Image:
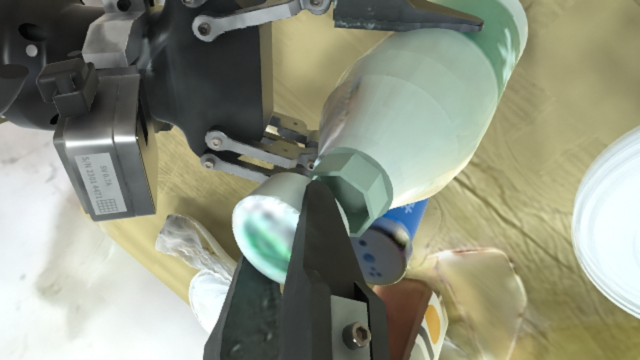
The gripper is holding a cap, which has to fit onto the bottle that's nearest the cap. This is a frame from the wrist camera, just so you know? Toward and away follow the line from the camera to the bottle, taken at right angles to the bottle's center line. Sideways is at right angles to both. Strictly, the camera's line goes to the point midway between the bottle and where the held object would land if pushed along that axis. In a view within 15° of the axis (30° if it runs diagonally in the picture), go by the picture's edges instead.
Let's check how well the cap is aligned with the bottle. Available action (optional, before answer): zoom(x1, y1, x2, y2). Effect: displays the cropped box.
zoom(270, 60, 490, 280)
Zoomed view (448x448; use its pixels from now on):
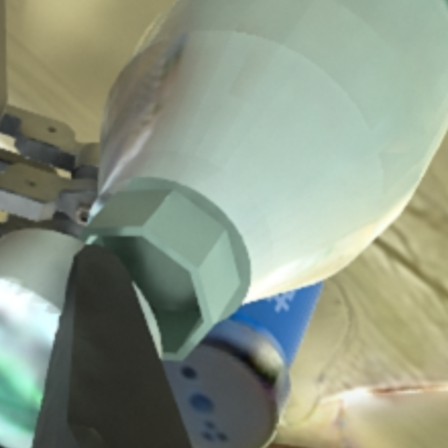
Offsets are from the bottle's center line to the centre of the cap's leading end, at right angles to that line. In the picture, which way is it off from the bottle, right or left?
left
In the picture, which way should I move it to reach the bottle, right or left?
right
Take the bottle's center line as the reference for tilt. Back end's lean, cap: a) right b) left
b
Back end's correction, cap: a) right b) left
a
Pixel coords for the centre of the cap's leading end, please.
(67, 319)
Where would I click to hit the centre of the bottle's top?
(133, 295)
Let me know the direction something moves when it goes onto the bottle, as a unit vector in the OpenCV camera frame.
[0.44, -0.52, 0.73]
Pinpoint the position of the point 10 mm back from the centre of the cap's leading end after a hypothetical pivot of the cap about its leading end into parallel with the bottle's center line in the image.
(32, 361)
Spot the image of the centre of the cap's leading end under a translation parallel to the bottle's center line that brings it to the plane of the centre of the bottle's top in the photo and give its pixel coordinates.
(96, 282)
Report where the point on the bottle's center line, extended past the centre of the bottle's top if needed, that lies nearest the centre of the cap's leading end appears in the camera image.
(105, 333)
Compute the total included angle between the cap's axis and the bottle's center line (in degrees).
3
